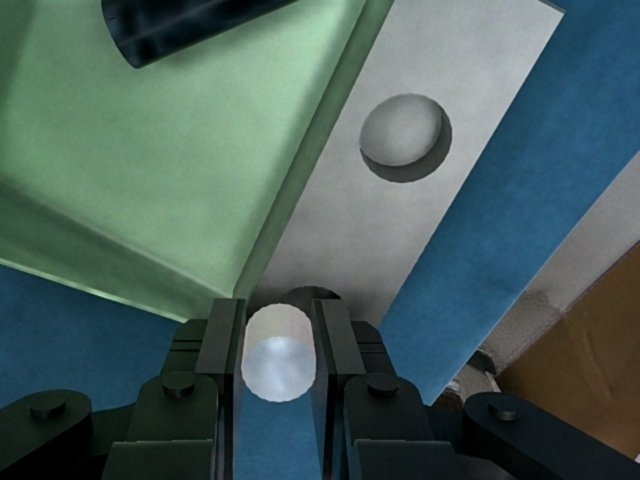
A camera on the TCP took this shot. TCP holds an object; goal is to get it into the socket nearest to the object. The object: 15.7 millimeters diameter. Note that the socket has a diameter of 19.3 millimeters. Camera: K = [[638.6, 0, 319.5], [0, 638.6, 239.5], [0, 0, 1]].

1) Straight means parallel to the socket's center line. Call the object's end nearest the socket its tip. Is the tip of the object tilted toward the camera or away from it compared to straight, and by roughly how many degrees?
Away from the camera, 10°
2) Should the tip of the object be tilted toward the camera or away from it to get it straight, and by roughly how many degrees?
Toward the camera, 10°
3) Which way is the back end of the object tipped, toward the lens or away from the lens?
Toward the lens
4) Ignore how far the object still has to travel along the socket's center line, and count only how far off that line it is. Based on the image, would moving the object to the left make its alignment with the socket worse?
Yes
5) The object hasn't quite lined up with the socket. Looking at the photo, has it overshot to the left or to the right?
It has overshot to the left.
